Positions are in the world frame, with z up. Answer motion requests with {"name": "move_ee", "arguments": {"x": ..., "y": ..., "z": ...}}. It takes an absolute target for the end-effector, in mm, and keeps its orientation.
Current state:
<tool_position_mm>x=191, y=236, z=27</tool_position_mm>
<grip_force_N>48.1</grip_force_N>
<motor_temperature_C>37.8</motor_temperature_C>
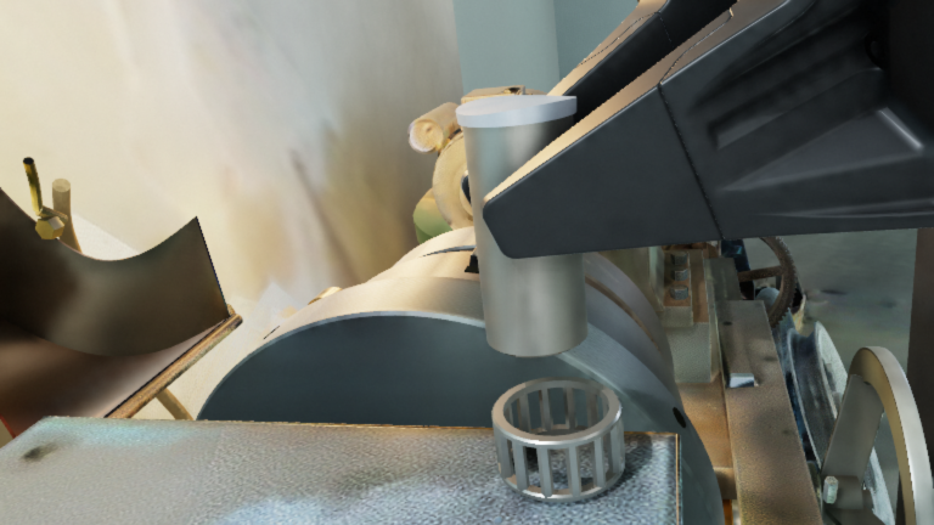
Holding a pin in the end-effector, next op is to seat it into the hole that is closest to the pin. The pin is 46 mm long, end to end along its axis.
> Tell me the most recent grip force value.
48.1 N
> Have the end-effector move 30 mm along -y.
{"name": "move_ee", "arguments": {"x": 191, "y": 206, "z": 27}}
